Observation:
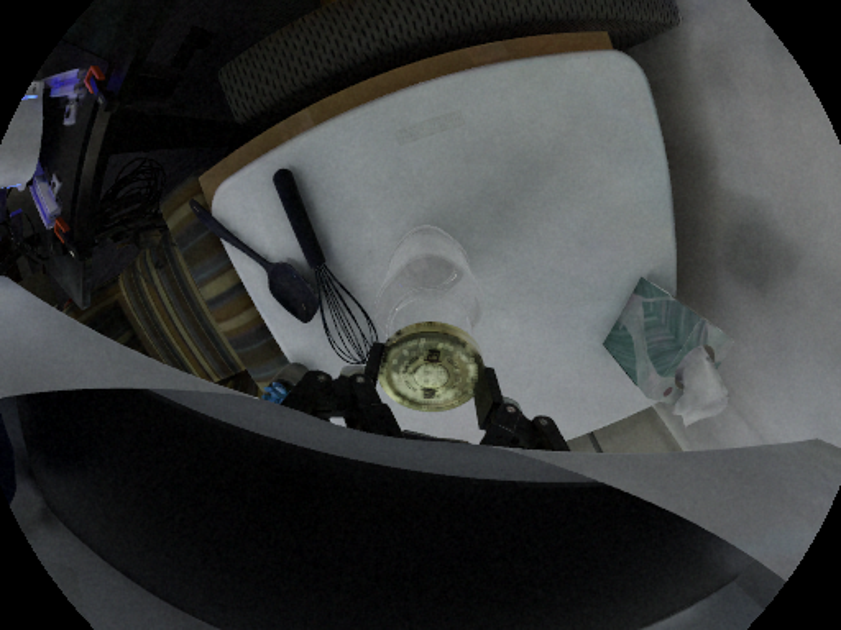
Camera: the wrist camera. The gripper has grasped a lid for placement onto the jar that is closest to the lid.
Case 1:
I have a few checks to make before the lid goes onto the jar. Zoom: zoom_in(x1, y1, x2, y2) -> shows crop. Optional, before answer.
zoom_in(340, 220, 510, 390)
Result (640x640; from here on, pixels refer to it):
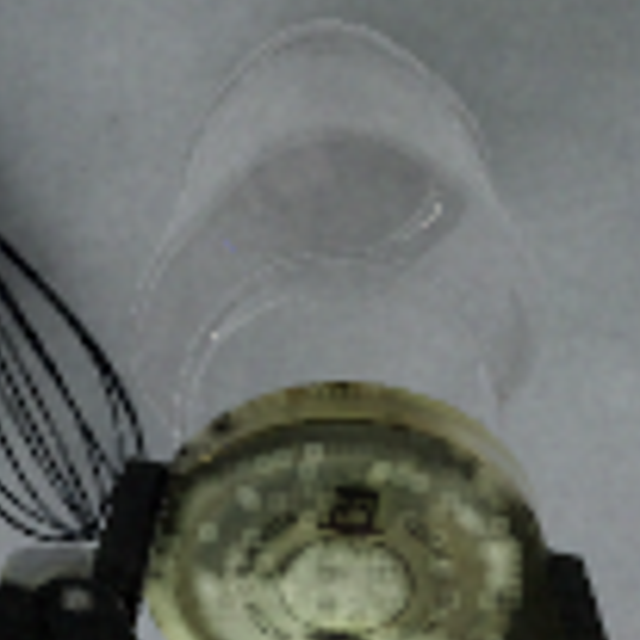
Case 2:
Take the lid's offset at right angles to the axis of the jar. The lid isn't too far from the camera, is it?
Yes, it is.
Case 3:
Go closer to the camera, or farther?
Closer.
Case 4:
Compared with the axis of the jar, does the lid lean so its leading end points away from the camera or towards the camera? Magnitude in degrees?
Towards, 4°
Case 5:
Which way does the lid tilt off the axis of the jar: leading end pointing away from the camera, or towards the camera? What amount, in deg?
Towards, 4°
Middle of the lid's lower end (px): (344, 546)
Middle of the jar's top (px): (342, 436)
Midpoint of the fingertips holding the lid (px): (344, 533)
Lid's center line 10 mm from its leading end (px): (343, 585)
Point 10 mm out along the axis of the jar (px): (343, 466)
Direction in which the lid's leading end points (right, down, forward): [0.04, -0.51, 0.86]
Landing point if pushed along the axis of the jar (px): (342, 476)
